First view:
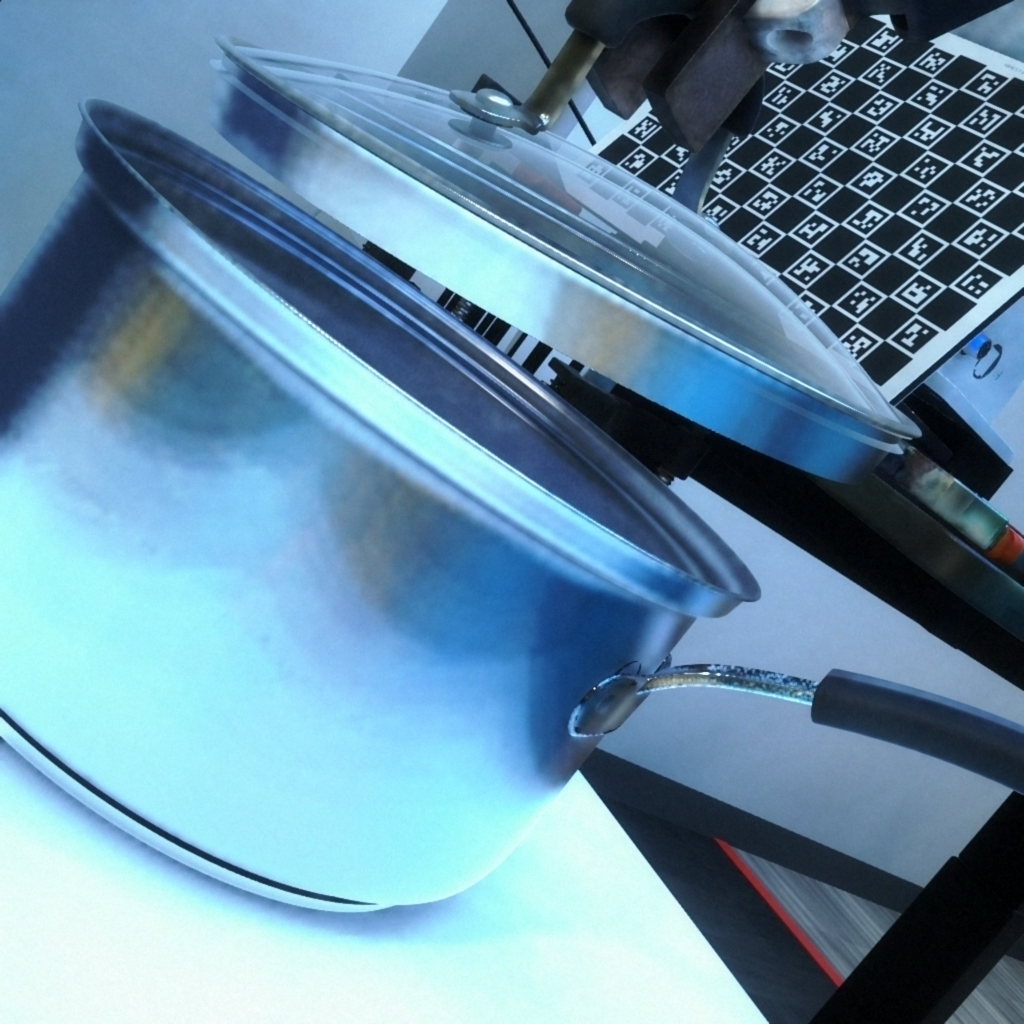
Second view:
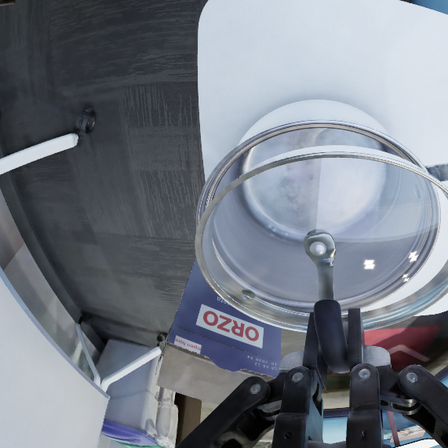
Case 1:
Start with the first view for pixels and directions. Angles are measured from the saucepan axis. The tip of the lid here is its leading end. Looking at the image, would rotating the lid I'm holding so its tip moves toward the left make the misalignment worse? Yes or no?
No

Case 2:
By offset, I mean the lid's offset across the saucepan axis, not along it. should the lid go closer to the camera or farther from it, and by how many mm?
farther from the camera, 1 mm

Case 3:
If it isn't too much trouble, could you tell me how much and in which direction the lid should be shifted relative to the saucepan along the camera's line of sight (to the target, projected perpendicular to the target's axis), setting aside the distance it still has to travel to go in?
1 mm away from the camera

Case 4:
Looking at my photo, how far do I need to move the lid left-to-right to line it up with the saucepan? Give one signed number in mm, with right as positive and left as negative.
-12 mm

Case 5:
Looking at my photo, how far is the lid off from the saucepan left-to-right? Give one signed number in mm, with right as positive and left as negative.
+12 mm

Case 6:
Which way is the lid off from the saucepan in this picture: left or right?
right

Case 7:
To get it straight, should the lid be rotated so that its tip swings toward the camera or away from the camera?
Toward the camera

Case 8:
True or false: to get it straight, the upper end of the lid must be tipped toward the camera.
False
